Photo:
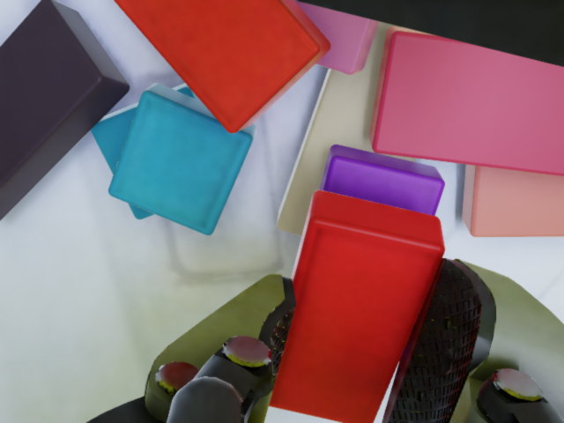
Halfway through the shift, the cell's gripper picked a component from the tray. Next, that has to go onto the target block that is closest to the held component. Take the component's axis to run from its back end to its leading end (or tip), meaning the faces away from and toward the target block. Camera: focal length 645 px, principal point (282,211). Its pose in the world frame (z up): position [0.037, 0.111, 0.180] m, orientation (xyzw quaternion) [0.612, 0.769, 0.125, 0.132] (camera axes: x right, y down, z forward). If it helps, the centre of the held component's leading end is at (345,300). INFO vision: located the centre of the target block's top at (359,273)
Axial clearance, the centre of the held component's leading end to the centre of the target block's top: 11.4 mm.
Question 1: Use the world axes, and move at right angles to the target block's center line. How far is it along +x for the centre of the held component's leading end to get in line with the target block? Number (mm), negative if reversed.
-3
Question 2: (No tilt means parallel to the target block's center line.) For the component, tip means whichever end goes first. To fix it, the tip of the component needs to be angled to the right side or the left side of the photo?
It needs to be angled to the left side.
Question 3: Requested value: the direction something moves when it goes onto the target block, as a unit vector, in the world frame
[0.00, 0.00, -1.00]
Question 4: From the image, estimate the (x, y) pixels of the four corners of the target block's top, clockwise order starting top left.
(331,154), (448,180), (383,379), (279,356)
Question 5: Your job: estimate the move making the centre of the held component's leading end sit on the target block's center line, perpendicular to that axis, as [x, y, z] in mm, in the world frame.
[-2.5, 3.5, 0.0]
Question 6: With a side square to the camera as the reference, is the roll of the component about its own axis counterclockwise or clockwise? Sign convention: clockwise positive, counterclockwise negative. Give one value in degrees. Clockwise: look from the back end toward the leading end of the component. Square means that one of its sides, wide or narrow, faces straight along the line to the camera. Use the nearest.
12
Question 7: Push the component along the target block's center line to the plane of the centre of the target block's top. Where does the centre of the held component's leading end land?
(343,279)
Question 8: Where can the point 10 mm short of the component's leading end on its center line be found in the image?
(344,327)
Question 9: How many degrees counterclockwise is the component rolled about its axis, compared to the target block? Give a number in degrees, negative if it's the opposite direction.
0
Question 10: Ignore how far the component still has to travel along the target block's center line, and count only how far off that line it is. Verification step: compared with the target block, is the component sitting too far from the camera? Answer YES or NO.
YES
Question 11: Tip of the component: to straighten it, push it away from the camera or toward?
Away
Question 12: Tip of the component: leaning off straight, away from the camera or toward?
Toward
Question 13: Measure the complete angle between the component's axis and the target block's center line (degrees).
12
